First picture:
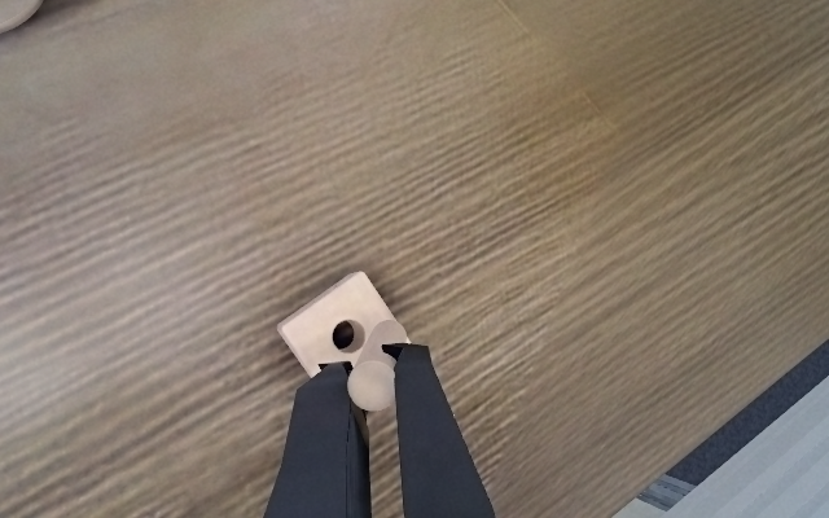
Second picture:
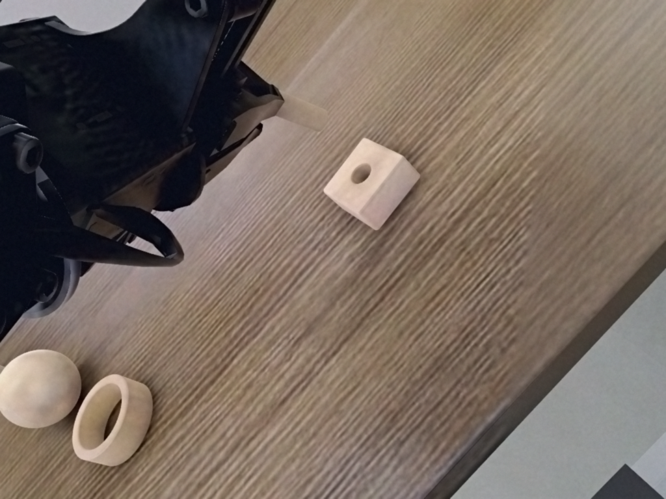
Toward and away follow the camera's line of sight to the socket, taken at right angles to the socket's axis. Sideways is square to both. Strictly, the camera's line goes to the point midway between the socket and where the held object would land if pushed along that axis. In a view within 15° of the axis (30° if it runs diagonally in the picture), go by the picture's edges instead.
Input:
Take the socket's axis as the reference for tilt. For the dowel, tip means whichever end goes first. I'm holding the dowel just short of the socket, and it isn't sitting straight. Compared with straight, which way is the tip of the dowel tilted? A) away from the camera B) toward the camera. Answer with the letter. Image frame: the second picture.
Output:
B

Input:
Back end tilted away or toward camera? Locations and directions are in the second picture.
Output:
away

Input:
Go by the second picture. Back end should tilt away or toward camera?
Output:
toward

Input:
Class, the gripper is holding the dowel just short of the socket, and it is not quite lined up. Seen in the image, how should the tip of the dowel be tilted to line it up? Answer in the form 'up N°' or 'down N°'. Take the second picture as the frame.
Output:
down 20°

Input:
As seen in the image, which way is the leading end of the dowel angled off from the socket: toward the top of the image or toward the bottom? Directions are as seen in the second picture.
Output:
top

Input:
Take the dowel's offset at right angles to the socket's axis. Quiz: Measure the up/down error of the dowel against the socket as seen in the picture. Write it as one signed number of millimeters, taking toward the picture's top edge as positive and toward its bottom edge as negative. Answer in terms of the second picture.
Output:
+3.7 mm
